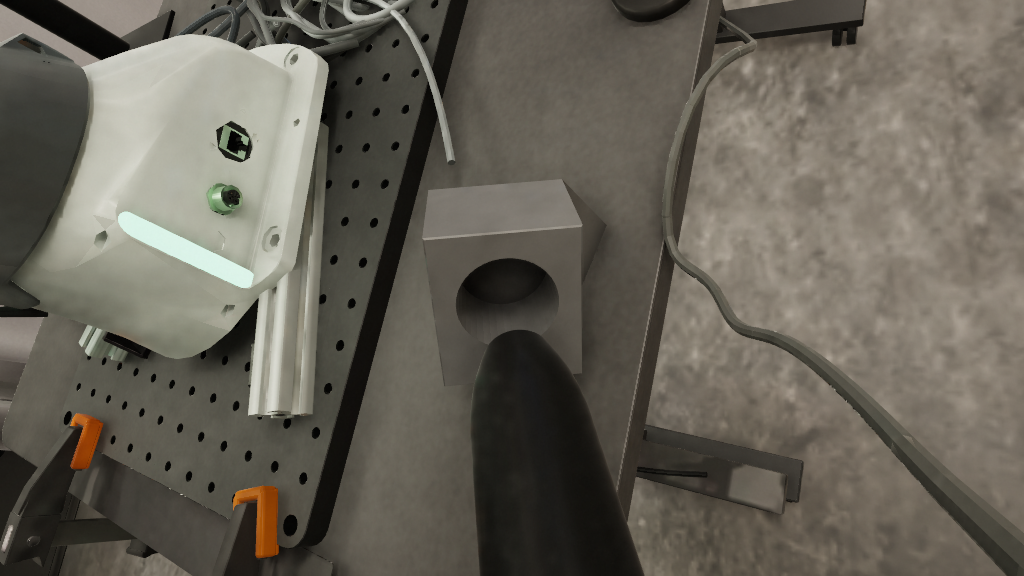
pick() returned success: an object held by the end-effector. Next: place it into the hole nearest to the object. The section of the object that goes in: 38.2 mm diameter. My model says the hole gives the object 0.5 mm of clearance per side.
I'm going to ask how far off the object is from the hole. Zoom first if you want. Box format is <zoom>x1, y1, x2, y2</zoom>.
<zoom>260, 56, 780, 576</zoom>
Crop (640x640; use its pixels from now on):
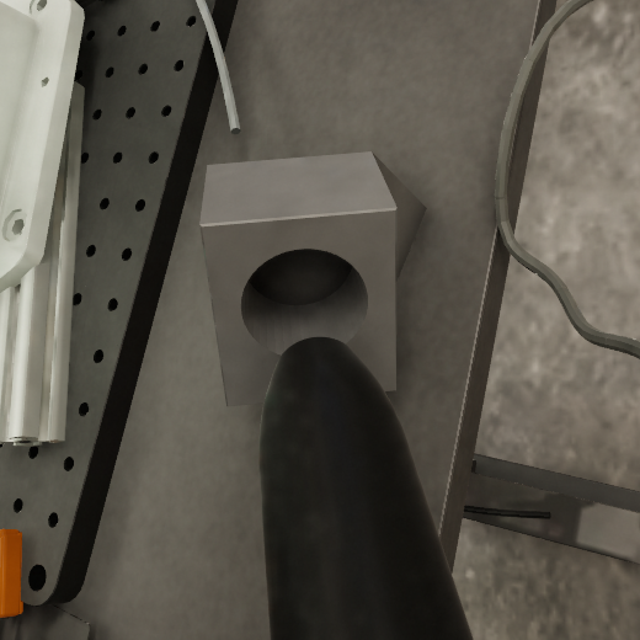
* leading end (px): [316, 367]
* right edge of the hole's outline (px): [368, 296]
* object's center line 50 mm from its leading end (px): [339, 494]
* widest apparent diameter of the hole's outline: 128 px
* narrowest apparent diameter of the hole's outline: 108 px
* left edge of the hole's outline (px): [241, 315]
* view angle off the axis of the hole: 32 deg
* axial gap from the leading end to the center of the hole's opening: 12.1 mm
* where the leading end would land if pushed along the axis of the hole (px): [313, 345]
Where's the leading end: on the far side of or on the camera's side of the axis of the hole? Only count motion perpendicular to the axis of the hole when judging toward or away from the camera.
far side
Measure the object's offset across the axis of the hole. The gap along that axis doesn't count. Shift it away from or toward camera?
Toward
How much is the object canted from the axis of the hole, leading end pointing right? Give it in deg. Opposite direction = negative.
-1
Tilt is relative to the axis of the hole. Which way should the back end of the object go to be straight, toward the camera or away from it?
Toward the camera, by 2°.
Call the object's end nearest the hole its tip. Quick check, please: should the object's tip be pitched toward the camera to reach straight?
No
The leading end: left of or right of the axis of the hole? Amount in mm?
right, 0.8 mm
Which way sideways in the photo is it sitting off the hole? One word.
right
